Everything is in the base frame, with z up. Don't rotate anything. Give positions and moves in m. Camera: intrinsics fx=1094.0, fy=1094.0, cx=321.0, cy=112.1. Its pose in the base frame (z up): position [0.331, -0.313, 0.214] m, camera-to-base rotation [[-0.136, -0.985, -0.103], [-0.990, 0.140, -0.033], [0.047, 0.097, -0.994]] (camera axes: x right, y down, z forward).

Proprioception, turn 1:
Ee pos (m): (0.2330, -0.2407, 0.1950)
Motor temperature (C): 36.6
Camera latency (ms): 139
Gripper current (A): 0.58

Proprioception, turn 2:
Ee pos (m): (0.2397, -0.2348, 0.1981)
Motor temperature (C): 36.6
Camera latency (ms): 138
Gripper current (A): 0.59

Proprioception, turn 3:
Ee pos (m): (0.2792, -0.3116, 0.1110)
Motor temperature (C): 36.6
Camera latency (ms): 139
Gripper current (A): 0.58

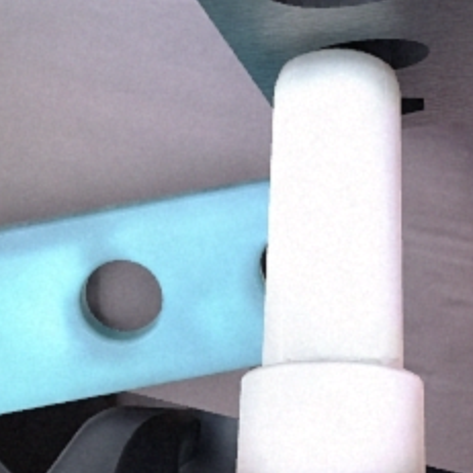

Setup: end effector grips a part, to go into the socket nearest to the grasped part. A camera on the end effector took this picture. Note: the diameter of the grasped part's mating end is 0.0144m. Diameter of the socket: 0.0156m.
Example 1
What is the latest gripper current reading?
0.58 A

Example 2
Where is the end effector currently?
(0.2792, -0.3116, 0.1110)
